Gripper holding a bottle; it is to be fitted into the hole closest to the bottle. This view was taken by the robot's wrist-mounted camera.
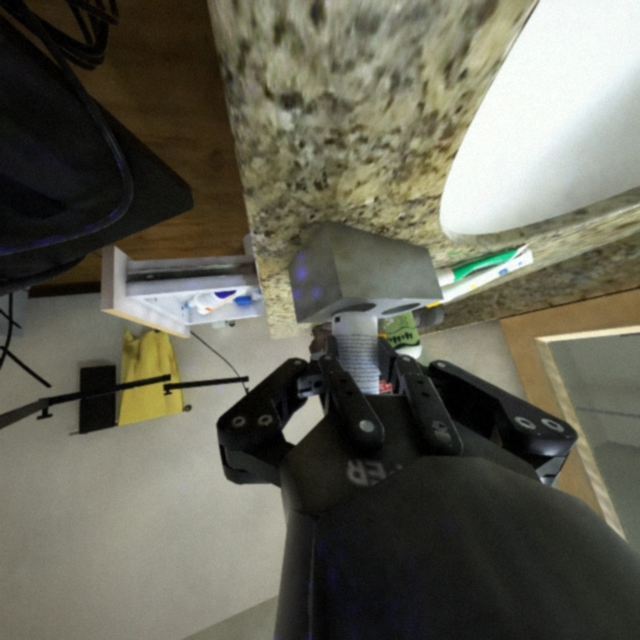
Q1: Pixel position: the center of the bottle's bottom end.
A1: x=354, y=315
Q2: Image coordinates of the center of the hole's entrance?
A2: x=353, y=310
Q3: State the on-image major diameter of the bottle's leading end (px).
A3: 42 px
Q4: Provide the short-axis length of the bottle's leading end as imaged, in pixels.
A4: 8 px
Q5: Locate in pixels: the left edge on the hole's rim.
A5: x=330, y=315
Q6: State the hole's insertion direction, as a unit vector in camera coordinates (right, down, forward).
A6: [-0.18, -0.96, 0.19]
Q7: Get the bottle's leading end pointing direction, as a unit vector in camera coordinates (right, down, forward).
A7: [0.02, -0.99, 0.17]
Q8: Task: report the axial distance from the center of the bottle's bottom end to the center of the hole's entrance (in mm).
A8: 4.6 mm
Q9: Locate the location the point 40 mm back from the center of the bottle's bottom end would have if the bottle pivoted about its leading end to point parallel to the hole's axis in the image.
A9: x=364, y=361
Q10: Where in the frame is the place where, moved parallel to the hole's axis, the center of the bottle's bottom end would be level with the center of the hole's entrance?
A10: x=353, y=310
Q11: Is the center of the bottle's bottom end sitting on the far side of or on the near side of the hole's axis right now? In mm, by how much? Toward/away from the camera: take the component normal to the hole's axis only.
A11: Can't tell exactly from this view: somewhere between 7.0 mm to the near side and 12.0 mm to the far side. I'd look again from closer, or from another side.
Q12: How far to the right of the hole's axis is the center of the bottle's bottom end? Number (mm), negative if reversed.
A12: +0.2
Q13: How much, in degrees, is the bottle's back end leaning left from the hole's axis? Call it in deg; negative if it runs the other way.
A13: +12
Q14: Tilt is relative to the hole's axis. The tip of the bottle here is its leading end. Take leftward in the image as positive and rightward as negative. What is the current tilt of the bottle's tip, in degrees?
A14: -12°
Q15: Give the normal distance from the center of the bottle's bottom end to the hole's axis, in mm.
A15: 2.8 mm
